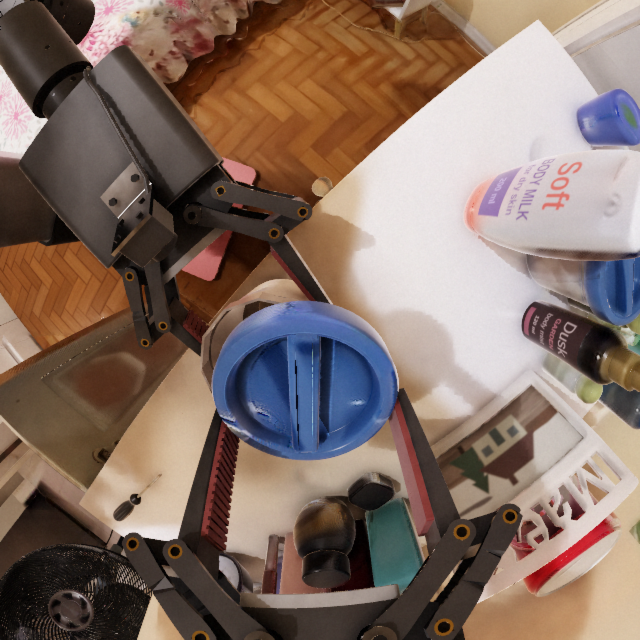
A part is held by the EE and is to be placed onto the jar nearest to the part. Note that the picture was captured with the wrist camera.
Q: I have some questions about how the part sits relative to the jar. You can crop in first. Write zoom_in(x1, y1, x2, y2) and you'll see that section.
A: zoom_in(150, 210, 530, 590)
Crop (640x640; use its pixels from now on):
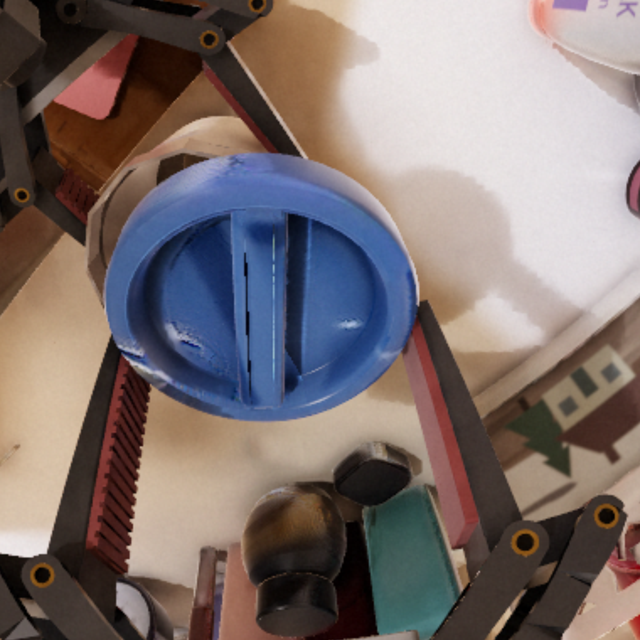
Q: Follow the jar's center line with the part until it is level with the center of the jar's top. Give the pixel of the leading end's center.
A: [261, 263]
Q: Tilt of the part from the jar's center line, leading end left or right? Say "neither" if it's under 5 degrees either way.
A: neither
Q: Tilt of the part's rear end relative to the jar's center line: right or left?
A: Right
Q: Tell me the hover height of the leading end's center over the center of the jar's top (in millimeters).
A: 16 mm
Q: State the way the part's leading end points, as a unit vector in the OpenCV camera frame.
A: [-0.04, -0.44, 0.90]
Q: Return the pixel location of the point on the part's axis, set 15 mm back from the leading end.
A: [260, 319]
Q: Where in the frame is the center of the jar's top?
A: [195, 265]
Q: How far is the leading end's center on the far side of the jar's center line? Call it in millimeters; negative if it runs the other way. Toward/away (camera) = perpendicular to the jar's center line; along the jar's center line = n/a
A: -5
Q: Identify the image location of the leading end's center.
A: [260, 286]
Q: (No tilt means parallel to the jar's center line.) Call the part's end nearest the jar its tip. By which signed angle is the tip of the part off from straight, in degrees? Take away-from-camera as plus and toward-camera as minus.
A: -9°
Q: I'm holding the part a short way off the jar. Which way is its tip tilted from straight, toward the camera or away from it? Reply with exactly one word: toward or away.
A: toward
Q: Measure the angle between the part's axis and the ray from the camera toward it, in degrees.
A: 37 degrees
